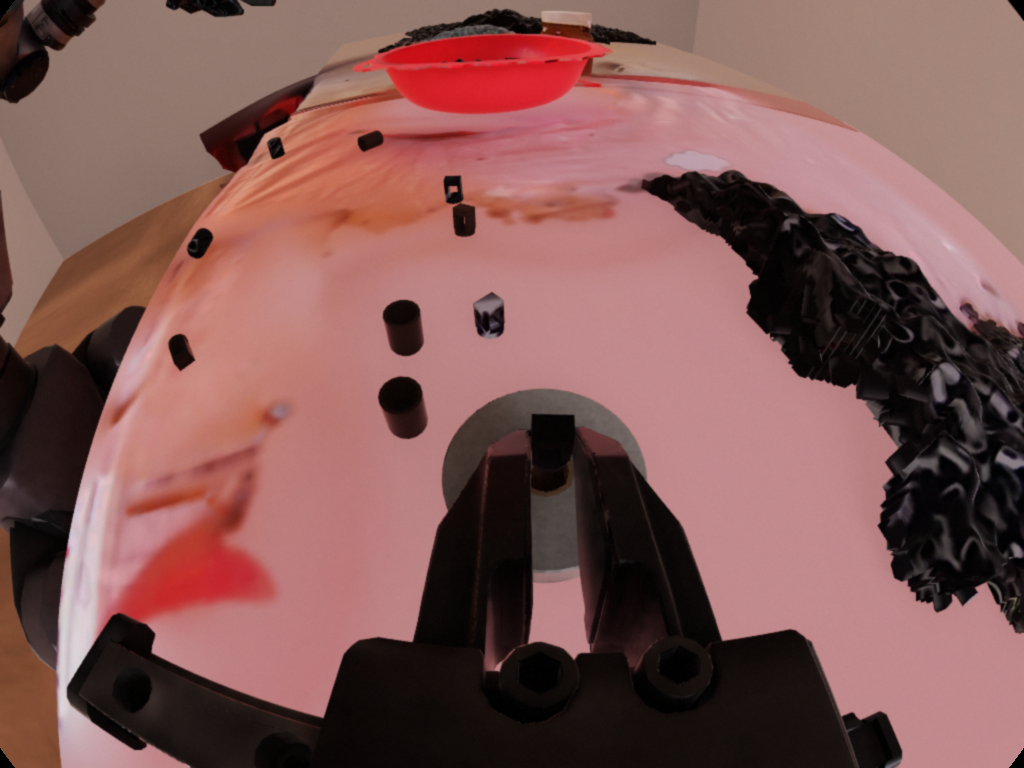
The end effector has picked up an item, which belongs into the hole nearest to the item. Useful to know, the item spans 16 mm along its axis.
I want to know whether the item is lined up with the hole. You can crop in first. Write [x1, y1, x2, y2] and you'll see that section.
[450, 390, 620, 560]
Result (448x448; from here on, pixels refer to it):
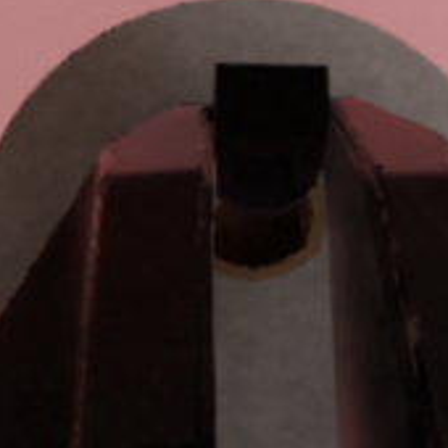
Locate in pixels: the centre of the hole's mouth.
x=251, y=212
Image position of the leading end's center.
x=260, y=164
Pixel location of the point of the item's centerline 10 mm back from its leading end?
x=267, y=126
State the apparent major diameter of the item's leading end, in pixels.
116
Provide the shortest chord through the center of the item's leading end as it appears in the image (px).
106
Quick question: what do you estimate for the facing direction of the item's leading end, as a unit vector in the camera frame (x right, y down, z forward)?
[0.02, 0.49, 0.87]
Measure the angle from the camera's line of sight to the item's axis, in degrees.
20.7
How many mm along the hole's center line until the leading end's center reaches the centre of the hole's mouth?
15 mm
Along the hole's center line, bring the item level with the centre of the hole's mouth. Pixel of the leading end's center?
x=253, y=230
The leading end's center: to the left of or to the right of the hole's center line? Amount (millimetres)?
0 mm
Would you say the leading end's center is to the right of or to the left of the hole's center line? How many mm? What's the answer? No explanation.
0 mm
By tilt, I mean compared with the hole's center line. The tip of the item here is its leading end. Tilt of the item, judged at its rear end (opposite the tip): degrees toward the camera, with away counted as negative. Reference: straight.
8.4°
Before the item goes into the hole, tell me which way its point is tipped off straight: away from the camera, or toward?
Away
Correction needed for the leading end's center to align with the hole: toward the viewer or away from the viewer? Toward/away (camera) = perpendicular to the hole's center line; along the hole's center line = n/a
Away
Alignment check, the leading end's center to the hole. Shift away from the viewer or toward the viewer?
Away
